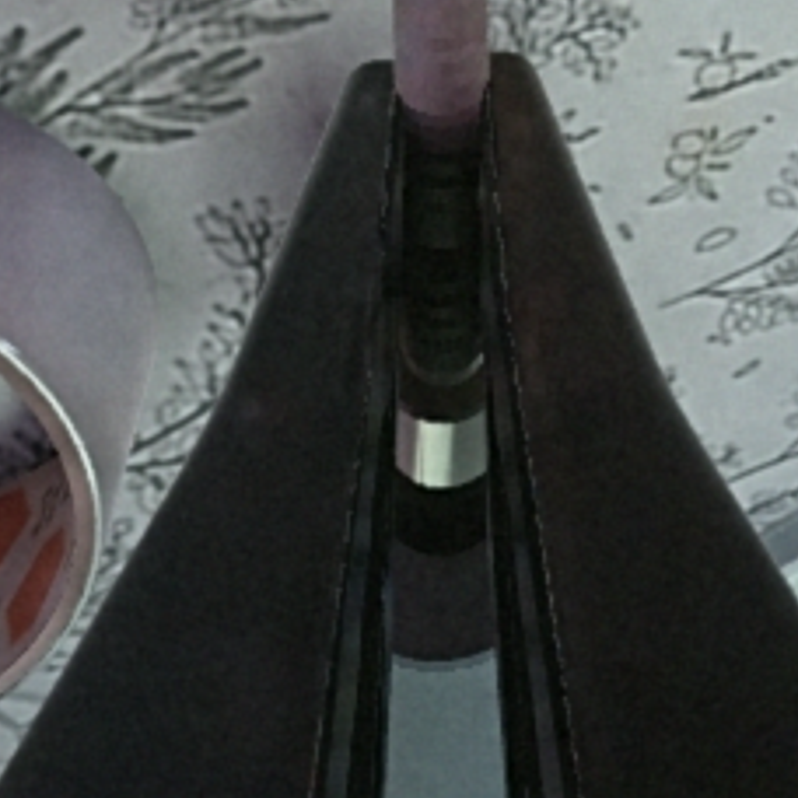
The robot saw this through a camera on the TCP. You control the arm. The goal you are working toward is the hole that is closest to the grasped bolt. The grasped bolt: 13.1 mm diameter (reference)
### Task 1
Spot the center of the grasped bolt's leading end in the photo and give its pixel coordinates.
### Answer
(445, 405)

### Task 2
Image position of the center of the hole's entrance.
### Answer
(444, 454)

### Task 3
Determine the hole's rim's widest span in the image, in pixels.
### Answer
187 px

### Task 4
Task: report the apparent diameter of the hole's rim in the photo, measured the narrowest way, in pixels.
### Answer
152 px

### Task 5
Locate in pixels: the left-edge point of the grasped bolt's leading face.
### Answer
(375, 413)

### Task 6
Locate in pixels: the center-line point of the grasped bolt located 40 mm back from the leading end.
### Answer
(441, 40)

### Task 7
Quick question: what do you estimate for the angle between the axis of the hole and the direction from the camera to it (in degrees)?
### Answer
32.5 degrees

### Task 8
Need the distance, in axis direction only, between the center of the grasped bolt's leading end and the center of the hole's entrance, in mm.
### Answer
15 mm

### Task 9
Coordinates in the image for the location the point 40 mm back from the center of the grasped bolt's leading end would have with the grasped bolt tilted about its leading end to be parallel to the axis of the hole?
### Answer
(429, 42)

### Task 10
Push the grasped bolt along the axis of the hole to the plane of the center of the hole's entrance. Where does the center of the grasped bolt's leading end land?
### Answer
(450, 522)

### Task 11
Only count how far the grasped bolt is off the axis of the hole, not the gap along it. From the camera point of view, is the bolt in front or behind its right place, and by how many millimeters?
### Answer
In front, 5 mm

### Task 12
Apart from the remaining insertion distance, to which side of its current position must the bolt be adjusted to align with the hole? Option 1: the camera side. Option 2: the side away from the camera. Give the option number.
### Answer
2

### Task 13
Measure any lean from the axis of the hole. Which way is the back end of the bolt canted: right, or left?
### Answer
It's canted right.

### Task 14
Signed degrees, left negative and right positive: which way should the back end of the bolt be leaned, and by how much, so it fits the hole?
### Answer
-1.5°
